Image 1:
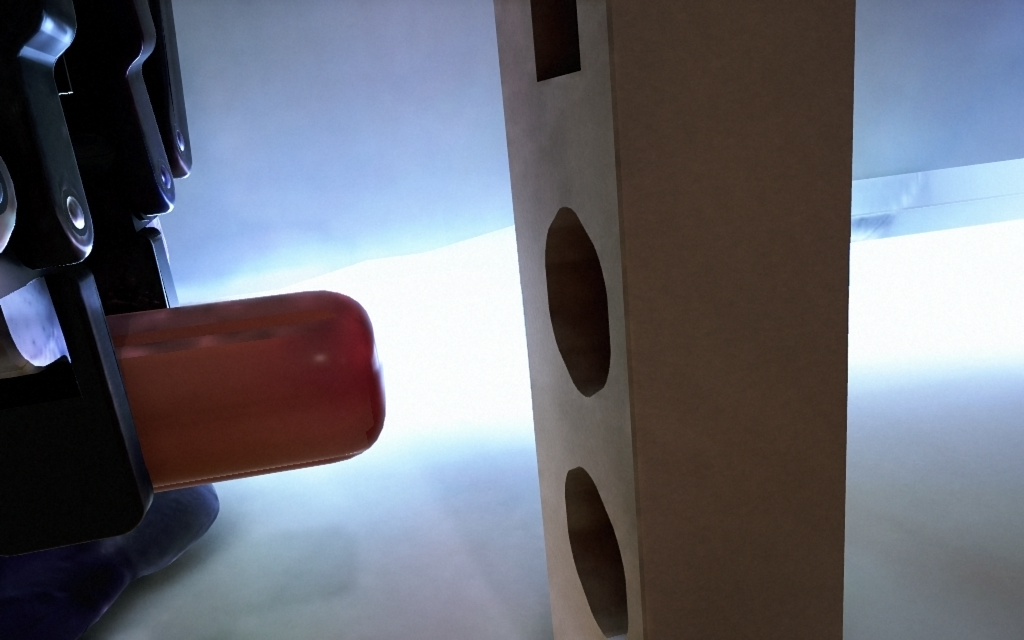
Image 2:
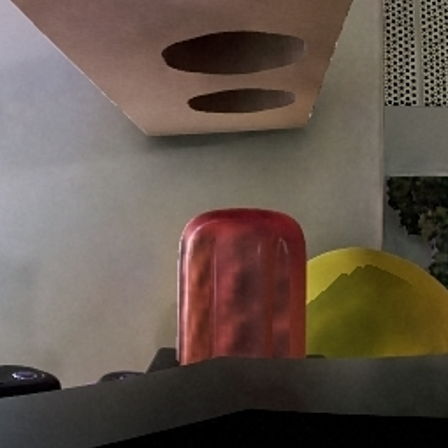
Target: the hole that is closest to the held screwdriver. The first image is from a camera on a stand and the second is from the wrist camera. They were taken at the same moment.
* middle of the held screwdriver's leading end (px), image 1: (384, 368)
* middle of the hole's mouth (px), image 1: (574, 303)
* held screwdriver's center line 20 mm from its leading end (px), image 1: (262, 385)
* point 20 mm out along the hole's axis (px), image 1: (464, 320)
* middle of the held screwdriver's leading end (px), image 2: (243, 208)
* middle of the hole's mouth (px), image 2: (235, 55)
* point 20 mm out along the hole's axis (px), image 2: (239, 141)
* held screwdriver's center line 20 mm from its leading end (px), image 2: (242, 295)
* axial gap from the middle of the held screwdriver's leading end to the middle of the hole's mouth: 34.4 mm
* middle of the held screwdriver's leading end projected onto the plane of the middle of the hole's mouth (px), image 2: (235, 62)
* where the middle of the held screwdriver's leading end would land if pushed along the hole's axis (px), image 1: (576, 335)
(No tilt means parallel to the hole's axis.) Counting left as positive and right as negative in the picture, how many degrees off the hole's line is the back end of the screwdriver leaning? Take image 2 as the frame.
3°
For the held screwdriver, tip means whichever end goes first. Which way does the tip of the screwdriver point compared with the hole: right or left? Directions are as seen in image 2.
Right
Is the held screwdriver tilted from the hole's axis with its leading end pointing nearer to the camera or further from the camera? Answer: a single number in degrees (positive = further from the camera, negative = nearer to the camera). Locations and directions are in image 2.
0
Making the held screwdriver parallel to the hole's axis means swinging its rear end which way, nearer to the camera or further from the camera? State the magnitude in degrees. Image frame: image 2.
0°
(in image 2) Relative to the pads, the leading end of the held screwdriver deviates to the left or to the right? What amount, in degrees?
2° left
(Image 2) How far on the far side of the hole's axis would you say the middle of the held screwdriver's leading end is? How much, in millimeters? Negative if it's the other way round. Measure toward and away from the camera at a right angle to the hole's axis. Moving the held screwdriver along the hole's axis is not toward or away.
6.1
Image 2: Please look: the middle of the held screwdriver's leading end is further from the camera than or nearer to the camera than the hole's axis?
further
